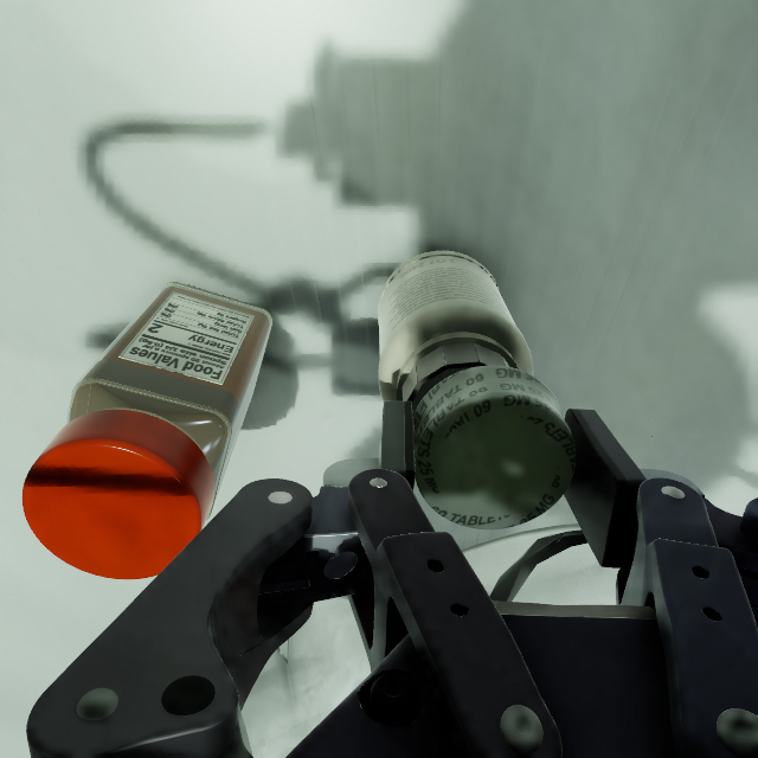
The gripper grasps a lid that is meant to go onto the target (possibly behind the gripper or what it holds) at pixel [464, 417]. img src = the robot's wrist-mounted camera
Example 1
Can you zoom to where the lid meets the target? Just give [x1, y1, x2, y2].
[350, 250, 620, 520]
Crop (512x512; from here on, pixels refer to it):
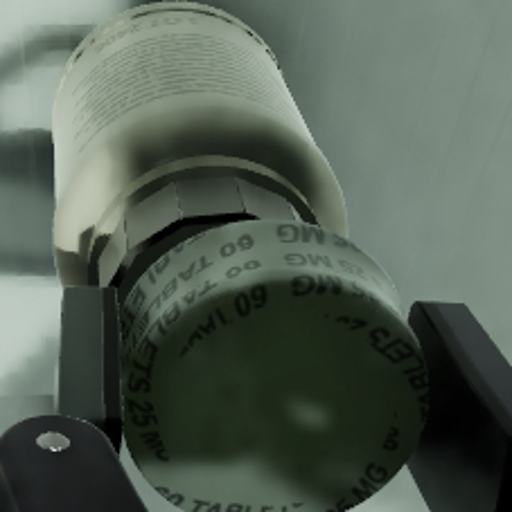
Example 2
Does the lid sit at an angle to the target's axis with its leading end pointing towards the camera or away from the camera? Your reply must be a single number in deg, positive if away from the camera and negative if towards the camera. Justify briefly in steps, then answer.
If it were straight, the lid would be seen about 33° from end-on
It's seen about 33° from end-on
Its rear end leans 33 - 33 = 0°
So: 0
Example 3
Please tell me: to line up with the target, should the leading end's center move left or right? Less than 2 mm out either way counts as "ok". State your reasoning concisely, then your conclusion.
Leading end at x=258, y=349, target at x=217, y=317
Gap along the axis ≈ 10.4 mm
Pushed straight on, it lands at x=247, y=310
Its miss has a component of 30.5 px right
Scale that way ≈ 7.07 px/mm
Offset = 30.5 / 7.07 = 4.3 mm
So: Left
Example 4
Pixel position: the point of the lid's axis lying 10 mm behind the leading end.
x=269, y=391
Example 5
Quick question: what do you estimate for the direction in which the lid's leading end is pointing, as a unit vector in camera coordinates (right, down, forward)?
[0.00, -0.46, 0.89]
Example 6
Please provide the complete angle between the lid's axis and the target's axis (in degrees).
1
